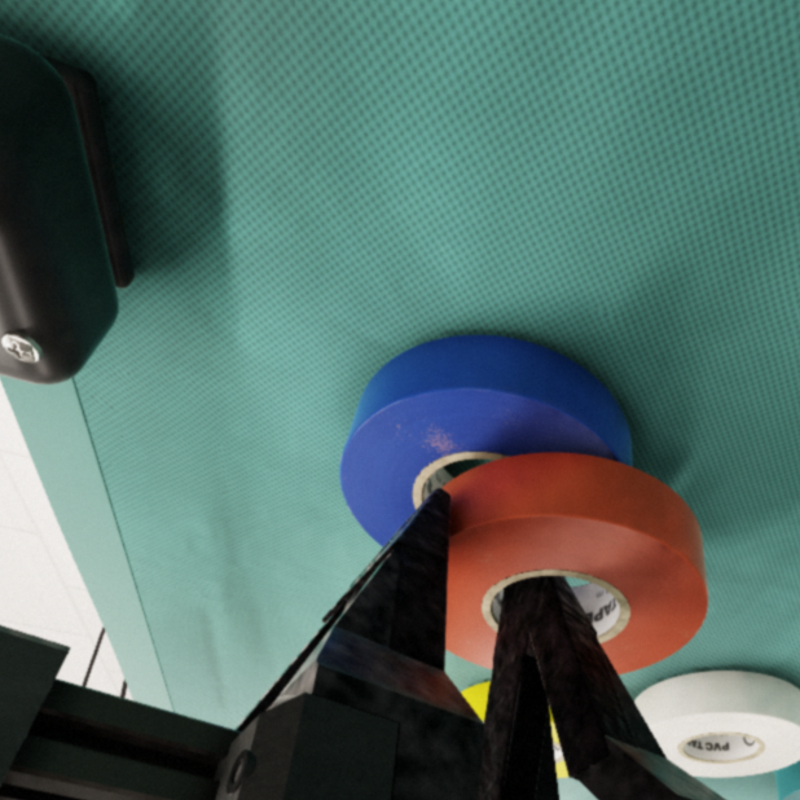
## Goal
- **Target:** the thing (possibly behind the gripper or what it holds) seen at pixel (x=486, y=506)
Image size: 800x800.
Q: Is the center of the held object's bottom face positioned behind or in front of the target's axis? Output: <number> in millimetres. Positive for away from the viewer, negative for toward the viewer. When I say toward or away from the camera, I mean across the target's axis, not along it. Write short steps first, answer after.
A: Leading end at x=558, y=553, target at x=486, y=506
Gap along the axis ≈ 2.4 mm
Pushed straight on, it lands at x=558, y=546
Its miss has a component of 32.8 px away from the viewer
Scale that way ≈ 2.43 px/mm
Offset = 32.8 / 2.43 = 13.5 mm
Final answer: 13.5
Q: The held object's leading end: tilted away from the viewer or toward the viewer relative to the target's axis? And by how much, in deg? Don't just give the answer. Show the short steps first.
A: If it were straight, the held object would be seen about 53° from end-on
It's seen about 53° from end-on
Its back end leans 53 - 53 = 0°
Final answer: 0°
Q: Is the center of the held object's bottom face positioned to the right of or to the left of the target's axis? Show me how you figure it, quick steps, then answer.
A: Leading end at x=558, y=553, target at x=486, y=506
Gap along the axis ≈ 2.4 mm
Pushed straight on, it lands at x=558, y=546
Its miss has a component of 75.9 px to the right
Scale that way ≈ 3.84 px/mm
Offset = 75.9 / 3.84 = 19.8 mm
Final answer: right
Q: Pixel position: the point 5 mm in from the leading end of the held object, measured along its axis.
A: x=557, y=568
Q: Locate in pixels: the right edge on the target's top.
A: x=631, y=521
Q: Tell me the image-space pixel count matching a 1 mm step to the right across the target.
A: 4.0
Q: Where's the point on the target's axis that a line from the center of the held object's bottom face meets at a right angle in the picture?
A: x=485, y=513
